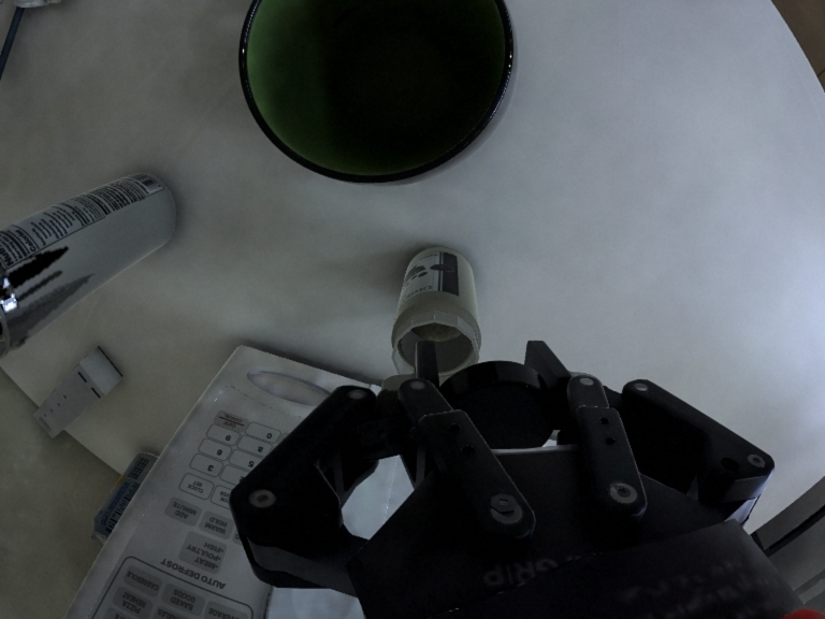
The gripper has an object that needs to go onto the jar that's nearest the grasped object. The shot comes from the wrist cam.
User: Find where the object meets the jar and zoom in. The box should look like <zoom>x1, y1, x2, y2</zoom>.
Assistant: <zoom>300, 200, 600, 500</zoom>
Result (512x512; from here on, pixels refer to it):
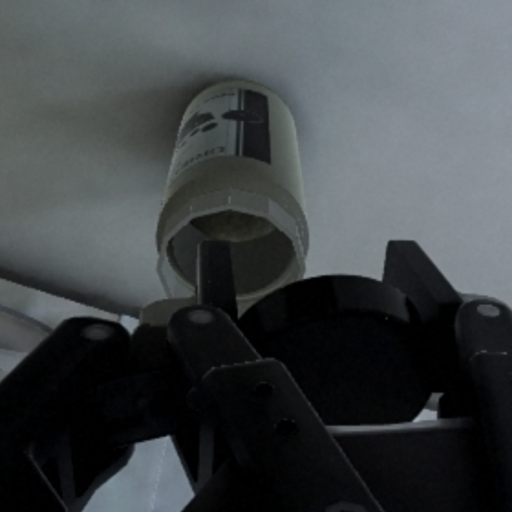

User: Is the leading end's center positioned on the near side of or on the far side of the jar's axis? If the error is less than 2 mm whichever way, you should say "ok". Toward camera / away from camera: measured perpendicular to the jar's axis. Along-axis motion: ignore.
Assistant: ok

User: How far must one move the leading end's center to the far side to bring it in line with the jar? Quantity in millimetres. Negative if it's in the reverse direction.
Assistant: 1.2

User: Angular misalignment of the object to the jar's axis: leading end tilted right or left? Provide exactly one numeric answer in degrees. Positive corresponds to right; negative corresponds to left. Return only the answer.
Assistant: -5

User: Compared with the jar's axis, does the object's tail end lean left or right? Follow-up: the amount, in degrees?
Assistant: Right, 5°

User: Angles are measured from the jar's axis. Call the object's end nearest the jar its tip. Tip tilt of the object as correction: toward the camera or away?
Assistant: As correction, the tip should be tilted 2° away from the camera.

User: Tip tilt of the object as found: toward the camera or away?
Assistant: As found, the tip is tilted 2° toward the camera.
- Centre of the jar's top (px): (230, 270)
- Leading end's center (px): (324, 355)
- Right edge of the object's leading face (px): (423, 344)
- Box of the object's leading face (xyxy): [221, 273, 423, 423]
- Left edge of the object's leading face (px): (221, 364)
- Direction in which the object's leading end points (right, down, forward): [-0.01, -0.50, 0.87]
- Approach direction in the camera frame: [0.08, -0.47, 0.88]
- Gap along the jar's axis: 35.5 mm
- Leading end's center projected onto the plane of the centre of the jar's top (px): (314, 263)
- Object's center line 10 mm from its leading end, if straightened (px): (328, 388)
